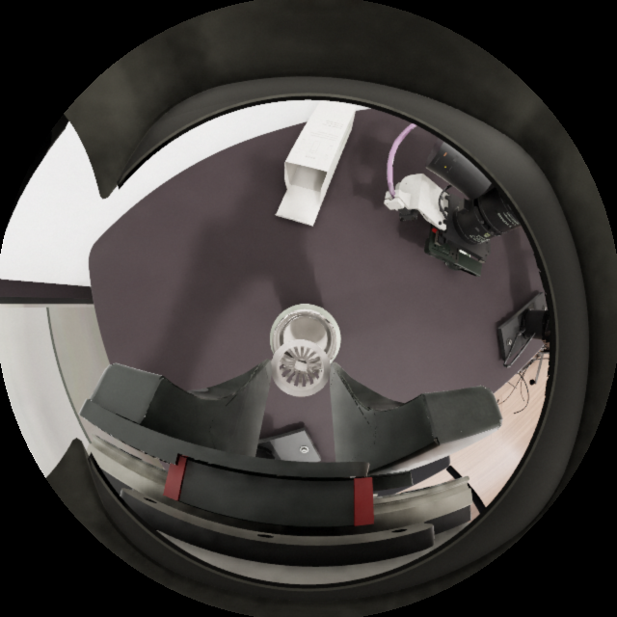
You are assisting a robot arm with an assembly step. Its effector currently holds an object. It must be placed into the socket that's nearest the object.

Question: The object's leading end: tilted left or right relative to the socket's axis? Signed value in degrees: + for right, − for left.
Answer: 0
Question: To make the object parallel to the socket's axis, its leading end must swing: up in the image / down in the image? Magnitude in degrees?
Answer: Up, 1°
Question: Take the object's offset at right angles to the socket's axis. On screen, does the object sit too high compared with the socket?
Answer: No
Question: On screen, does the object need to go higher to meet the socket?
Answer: Yes
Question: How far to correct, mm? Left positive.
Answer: -2 mm
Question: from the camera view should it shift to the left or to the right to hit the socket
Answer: to the right
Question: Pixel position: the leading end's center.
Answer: (301,363)
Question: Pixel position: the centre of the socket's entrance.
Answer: (304,343)
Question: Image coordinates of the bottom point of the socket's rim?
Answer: (304,372)
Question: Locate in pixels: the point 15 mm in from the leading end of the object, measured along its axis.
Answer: (300,368)
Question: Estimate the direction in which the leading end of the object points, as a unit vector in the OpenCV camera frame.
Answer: [0.02, 0.00, 1.00]
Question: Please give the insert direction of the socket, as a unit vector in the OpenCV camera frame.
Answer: [0.02, -0.01, 1.00]
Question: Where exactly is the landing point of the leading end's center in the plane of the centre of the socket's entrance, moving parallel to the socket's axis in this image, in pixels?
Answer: (301,363)
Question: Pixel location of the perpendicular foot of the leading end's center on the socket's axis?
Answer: (304,343)
